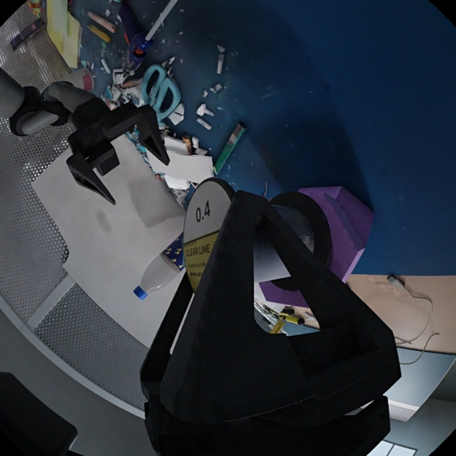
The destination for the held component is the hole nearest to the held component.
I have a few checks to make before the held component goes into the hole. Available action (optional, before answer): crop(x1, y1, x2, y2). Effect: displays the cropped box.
crop(140, 90, 420, 370)
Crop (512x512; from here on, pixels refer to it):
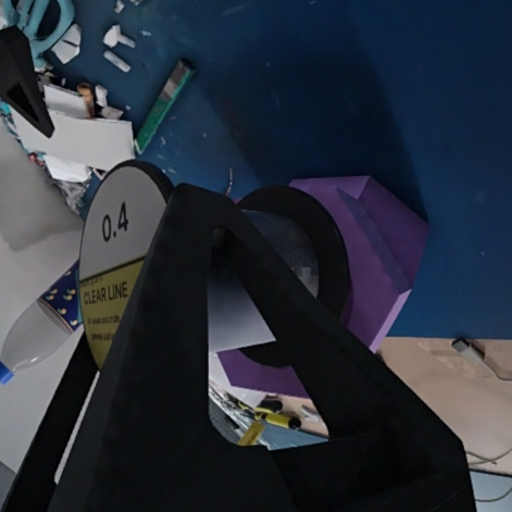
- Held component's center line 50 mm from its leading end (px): [158, 280]
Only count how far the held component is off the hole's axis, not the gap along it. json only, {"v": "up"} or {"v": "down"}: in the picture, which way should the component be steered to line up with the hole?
{"v": "down"}
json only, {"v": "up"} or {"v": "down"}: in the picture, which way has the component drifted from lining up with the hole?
{"v": "up"}
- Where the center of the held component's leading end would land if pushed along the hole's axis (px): [310, 275]
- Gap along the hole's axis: 3.83 cm
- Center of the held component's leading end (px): [273, 276]
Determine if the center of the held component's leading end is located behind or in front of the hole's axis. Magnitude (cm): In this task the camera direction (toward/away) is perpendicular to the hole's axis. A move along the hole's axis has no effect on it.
In front, 1.65 cm
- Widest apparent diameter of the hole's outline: 150 px
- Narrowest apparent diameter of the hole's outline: 133 px
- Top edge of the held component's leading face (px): [264, 188]
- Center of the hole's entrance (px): [280, 295]
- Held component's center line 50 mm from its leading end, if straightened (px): [187, 280]
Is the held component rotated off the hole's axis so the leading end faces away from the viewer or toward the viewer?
Toward
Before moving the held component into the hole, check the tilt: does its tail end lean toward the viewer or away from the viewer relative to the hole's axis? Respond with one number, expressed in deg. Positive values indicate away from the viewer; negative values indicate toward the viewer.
15
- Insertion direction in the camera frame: [0.70, 0.03, 0.72]
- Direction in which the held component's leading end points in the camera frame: [0.86, 0.02, 0.52]
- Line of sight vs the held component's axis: 42°
